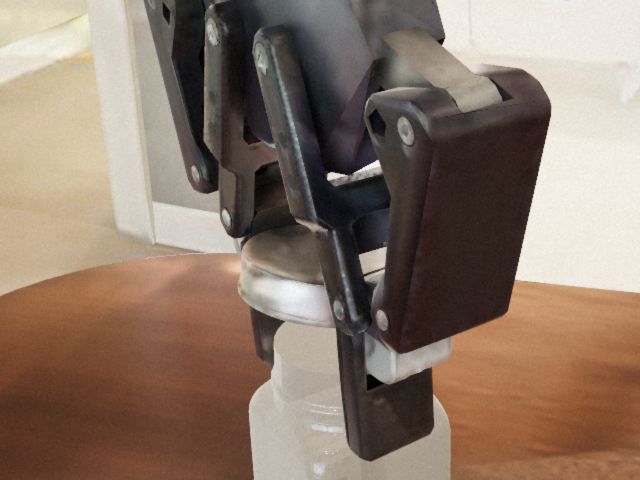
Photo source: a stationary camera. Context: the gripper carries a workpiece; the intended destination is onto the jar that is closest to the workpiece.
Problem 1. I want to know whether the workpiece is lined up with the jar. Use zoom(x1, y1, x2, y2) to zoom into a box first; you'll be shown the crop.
zoom(180, 140, 510, 470)
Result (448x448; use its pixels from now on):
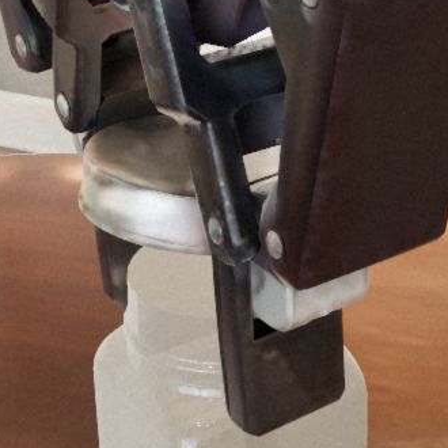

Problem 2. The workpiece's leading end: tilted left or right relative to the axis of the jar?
Left

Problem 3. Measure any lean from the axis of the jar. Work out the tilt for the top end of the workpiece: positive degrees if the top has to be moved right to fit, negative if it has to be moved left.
-6°

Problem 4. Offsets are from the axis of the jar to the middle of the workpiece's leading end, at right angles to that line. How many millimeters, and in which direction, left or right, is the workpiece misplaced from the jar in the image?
3.4 mm, left

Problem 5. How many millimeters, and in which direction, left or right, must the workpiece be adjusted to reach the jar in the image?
3.4 mm, right

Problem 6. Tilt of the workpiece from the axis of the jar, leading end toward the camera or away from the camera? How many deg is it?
Toward, 6°

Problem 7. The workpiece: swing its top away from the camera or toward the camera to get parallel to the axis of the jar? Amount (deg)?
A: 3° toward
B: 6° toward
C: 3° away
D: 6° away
B

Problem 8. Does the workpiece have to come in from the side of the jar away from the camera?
No

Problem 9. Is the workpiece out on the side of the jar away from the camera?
No
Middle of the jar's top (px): (222, 266)
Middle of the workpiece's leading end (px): (202, 206)
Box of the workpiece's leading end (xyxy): [78, 162, 325, 257]
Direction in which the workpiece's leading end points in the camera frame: [-0.06, 0.94, 0.34]
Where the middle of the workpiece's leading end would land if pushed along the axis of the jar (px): (205, 277)
